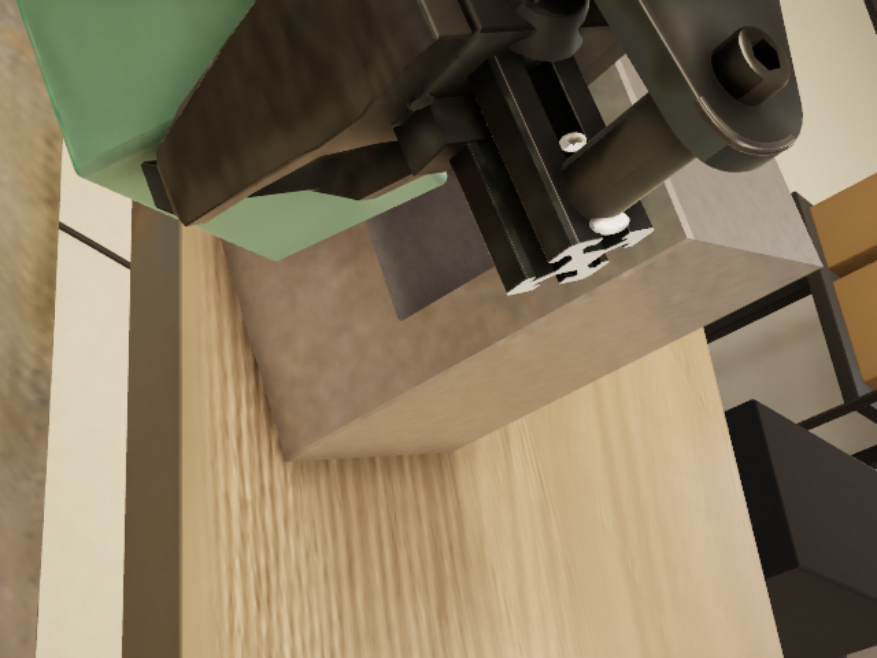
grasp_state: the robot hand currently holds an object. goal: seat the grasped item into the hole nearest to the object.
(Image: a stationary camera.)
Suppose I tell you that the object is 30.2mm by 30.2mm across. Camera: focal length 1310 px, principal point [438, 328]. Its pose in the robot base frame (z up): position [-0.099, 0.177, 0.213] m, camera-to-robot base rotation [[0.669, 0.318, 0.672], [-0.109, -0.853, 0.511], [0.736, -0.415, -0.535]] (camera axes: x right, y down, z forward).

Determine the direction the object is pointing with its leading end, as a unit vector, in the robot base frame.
[0.84, 0.38, -0.39]

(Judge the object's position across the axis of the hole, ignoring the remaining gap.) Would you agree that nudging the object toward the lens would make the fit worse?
No

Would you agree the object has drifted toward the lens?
No

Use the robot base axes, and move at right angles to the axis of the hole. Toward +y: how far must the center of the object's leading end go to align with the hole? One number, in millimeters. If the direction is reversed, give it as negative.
-8

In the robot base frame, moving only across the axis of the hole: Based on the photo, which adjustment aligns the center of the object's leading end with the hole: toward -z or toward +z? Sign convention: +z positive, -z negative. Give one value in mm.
+3

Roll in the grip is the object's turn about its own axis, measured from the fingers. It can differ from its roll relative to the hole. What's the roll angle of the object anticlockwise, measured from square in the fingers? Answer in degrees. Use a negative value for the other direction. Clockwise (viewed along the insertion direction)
-1

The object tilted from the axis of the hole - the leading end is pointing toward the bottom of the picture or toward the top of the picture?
Down

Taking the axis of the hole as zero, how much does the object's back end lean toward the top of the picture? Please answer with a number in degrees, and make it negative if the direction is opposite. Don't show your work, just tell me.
+9

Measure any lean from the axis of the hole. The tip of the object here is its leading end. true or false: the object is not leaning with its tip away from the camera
false

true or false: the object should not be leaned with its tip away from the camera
true

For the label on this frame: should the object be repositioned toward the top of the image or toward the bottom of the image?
Bottom

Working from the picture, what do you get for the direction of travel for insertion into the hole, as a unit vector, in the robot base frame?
[0.95, 0.31, 0.00]

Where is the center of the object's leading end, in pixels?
[328, 136]

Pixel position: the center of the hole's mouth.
[440, 189]

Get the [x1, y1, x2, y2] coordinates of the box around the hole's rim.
[341, 51, 552, 322]

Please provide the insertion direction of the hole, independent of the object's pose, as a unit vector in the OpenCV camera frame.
[0.60, 0.04, 0.80]

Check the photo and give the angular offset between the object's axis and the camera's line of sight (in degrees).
24

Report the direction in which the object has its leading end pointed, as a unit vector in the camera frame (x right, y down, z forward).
[0.24, 0.11, 0.97]

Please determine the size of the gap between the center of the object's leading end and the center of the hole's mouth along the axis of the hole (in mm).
20

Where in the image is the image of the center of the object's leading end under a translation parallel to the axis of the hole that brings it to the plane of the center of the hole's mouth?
[410, 155]

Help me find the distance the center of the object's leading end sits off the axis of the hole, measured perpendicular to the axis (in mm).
9
